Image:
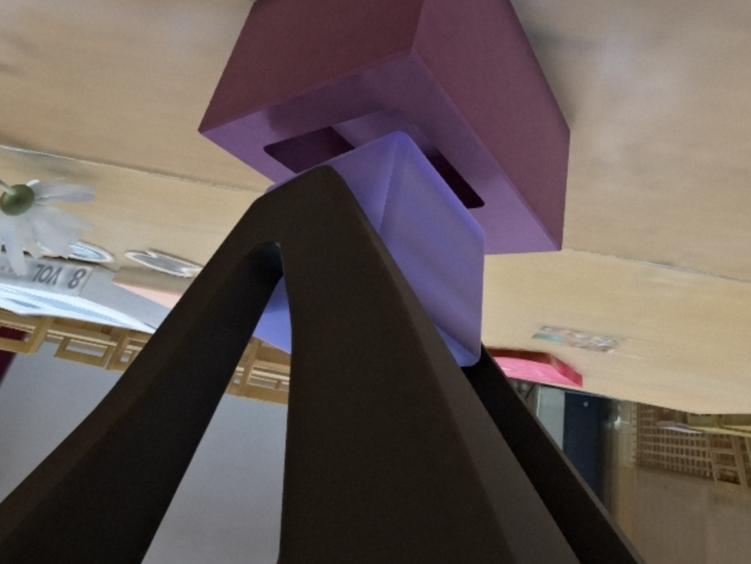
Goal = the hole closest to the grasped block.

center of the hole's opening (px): (376, 177)
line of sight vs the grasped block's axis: 52°
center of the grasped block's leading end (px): (379, 207)
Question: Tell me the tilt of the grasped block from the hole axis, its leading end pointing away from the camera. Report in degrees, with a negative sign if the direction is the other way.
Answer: 13
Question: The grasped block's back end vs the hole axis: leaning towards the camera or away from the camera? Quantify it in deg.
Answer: towards, 13°
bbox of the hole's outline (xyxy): [258, 105, 488, 221]
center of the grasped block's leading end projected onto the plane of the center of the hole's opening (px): (388, 169)
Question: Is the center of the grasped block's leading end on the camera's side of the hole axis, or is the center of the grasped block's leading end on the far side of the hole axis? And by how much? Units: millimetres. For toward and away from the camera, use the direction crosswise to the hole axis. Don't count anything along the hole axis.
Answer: camera's side, 4.2 mm
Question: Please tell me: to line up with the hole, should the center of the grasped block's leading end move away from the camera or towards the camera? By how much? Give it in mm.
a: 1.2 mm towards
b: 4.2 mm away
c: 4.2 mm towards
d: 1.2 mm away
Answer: b
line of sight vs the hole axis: 61°
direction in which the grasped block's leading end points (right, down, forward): [0.12, -0.83, 0.54]
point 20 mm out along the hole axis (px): (352, 272)
